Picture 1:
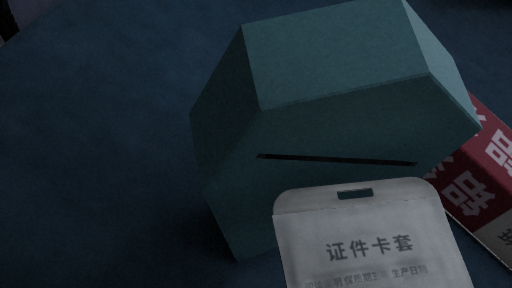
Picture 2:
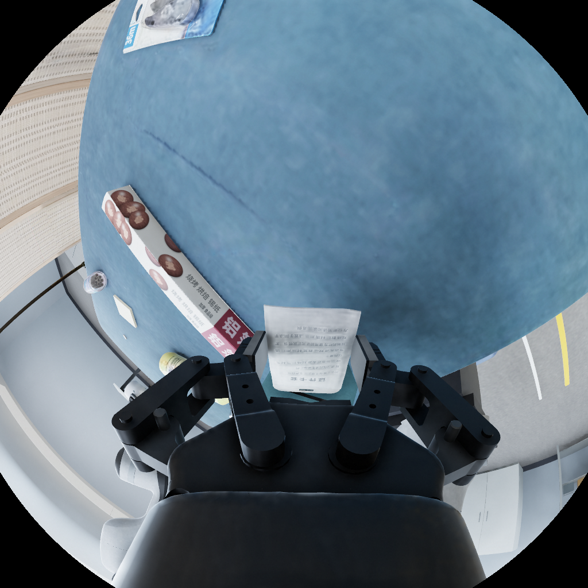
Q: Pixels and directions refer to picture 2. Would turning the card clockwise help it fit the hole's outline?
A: Yes.
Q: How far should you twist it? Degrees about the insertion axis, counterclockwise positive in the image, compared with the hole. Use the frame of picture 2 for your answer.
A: -18
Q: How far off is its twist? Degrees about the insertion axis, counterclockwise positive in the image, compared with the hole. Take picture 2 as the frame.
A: +18
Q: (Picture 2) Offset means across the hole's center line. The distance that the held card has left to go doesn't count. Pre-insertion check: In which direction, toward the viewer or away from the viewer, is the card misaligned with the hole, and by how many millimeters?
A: Toward the viewer, 1.9 mm
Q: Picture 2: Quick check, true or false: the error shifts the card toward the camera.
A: True
